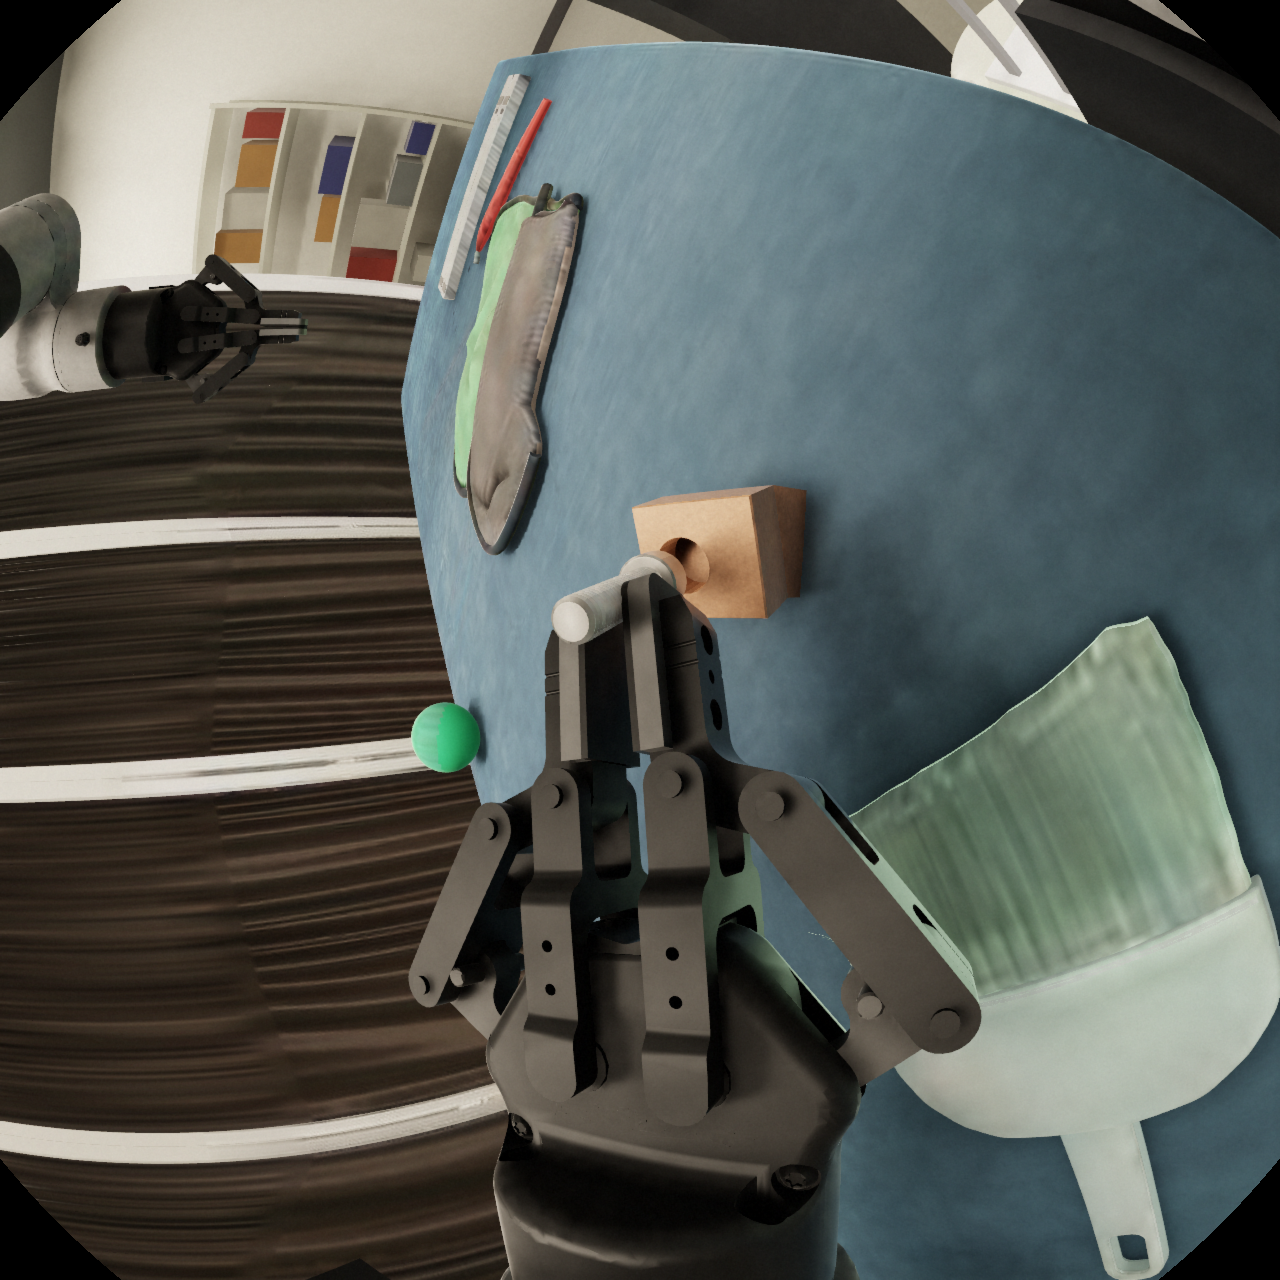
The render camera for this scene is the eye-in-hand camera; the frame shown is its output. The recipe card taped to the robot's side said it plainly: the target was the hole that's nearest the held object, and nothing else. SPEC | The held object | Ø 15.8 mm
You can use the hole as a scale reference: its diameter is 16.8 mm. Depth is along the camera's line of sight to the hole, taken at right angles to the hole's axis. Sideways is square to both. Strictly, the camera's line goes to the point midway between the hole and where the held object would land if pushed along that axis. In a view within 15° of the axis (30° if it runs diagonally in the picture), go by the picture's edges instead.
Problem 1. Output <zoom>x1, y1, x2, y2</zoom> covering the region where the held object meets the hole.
<zoom>520, 480, 800, 760</zoom>
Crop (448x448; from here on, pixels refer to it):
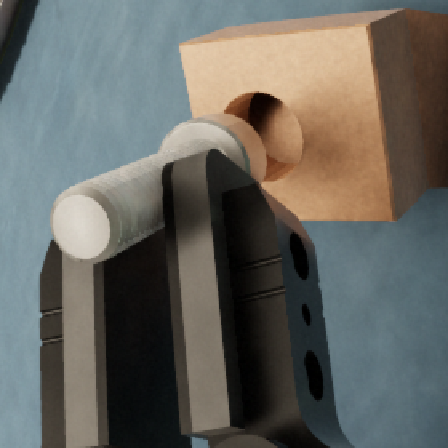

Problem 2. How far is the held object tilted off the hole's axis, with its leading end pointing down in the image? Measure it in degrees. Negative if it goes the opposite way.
2

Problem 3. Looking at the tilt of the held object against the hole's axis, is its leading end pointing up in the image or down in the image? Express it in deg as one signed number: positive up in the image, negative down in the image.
-2

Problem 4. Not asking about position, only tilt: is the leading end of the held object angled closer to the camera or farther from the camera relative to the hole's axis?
farther

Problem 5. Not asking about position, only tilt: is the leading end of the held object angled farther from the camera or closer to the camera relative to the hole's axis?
farther

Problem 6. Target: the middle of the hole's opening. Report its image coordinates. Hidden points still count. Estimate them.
[260, 137]

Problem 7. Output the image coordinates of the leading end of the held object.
[223, 159]

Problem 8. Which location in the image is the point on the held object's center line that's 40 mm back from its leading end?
[116, 209]

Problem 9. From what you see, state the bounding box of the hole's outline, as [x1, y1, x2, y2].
[219, 91, 303, 181]

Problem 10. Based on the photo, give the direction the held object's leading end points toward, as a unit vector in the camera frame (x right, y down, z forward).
[0.37, -0.26, 0.89]

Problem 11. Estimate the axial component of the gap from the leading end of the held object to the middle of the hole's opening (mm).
14 mm

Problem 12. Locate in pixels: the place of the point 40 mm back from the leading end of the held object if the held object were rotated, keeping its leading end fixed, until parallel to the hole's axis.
[74, 247]

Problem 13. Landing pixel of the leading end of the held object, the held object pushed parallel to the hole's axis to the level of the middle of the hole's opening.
[262, 135]
